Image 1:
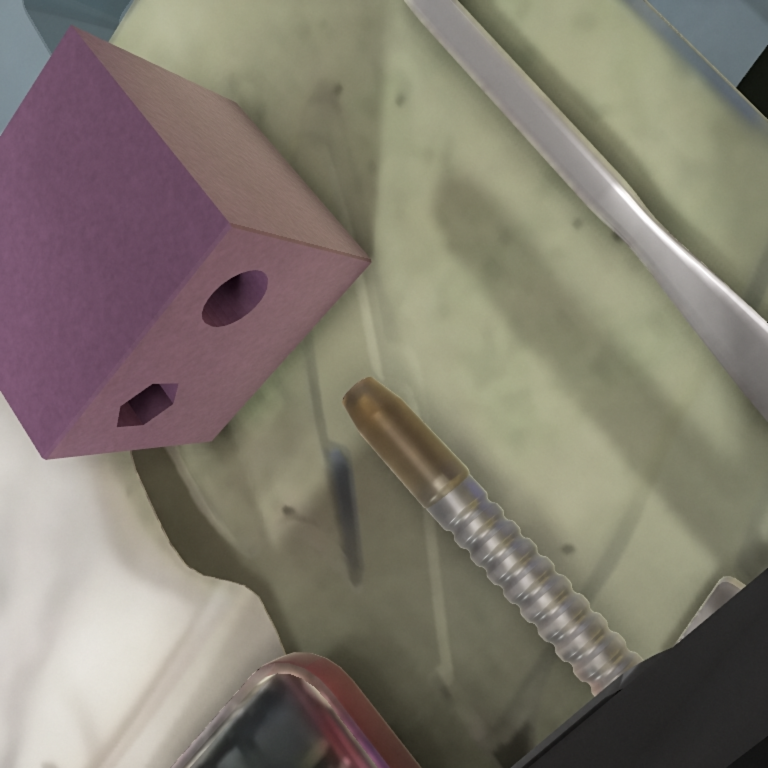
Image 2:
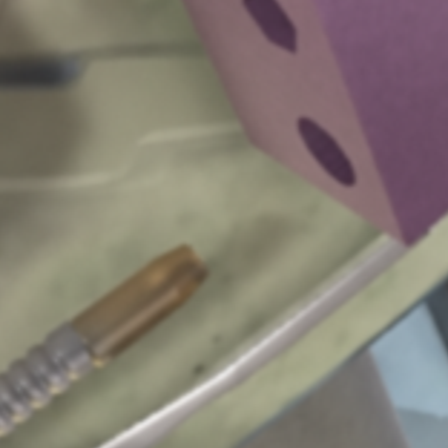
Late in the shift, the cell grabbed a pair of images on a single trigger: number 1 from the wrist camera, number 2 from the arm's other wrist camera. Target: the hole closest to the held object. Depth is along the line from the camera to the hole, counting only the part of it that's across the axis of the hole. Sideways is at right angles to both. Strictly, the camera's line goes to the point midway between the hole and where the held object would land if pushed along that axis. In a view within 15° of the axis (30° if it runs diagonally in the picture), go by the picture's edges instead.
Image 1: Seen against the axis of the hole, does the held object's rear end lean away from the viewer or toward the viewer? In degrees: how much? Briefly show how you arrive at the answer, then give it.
If it were straight, the held object would be seen about 71° from end-on
It's seen about 73° from end-on
Its rear end leans 73 - 71 = 2° away from the viewer, so its leading end points toward the viewer
Answer: away, 2°
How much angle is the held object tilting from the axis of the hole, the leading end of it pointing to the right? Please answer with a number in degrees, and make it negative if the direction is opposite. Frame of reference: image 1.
-4
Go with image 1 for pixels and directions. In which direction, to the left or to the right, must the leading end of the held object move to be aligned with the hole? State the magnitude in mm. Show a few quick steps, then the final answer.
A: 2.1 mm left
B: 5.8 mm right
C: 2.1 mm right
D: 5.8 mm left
Leading end at (355, 388), hole at (236, 299)
Gap along the axis ≈ 22.3 mm
Pushed straight in, it lands at (270, 281)
Its miss has a component of 38.0 px to the right
Scale that way ≈ 6.57 px/mm
Offset = 38.0 / 6.57 = 5.8 mm
Answer: D
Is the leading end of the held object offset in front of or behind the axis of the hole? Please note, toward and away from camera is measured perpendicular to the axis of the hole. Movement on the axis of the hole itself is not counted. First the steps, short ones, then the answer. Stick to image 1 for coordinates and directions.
Image 1: leading end at (355, 388), hole at (236, 299)
Image 2: leading end at (198, 257), hole at (326, 151)
Let g be the gap along the axis, d the offset away from image 1's camera, and s the offset to the right in image 1
s ≈ 5.8 mm
In image 1 it looks 20.5 mm out along the axis: 0.88 g + 0.48 d - 0.01 s = 20.5
In image 2 it looks 0.4 mm across the axis (down is positive): -0.92 d + 0.39 s = 0.4
Solving: g = 22.3 mm, d = 2.0 mm
Answer: behind
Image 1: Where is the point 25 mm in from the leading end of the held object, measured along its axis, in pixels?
(473, 518)
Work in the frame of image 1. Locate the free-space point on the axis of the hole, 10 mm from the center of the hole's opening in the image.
(273, 347)
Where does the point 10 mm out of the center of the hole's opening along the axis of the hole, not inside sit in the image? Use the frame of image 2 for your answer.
(272, 195)
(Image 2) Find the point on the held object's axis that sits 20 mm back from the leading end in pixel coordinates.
(85, 345)
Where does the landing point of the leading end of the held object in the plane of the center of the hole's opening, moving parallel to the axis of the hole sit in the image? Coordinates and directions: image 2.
(317, 162)
